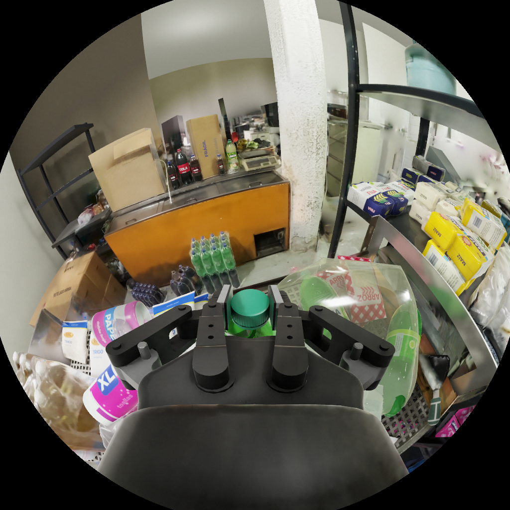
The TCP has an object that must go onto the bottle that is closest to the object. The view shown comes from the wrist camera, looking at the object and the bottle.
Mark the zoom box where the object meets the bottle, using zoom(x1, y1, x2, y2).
zoom(190, 290, 290, 390)
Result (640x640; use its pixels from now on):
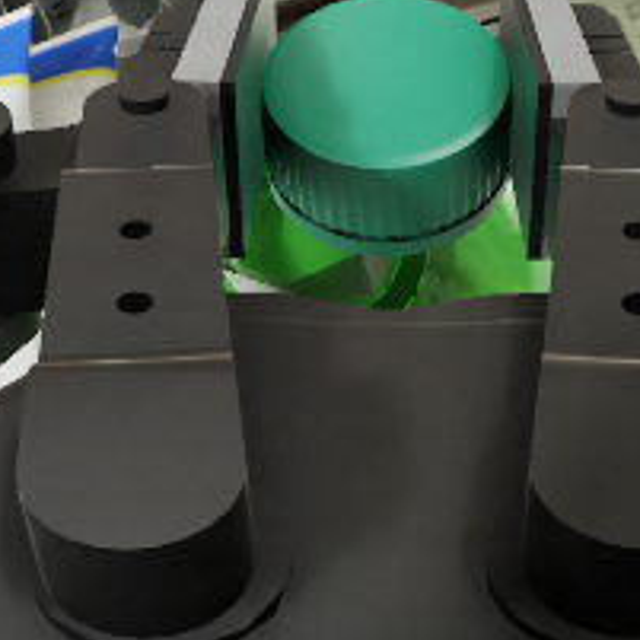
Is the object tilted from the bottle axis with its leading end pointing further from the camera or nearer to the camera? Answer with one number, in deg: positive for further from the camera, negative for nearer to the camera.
-10
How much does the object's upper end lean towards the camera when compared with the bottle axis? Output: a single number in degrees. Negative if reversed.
-10
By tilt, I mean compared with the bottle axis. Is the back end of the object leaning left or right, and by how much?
Right, 9°
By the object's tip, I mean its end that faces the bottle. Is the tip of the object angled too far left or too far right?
Too far left
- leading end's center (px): (389, 159)
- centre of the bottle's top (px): (293, 202)
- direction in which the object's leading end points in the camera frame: [0.01, 0.86, 0.51]
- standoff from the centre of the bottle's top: 0.6 cm
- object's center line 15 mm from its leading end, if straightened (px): (373, 101)
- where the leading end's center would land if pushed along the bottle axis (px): (394, 180)
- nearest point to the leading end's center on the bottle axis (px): (285, 182)
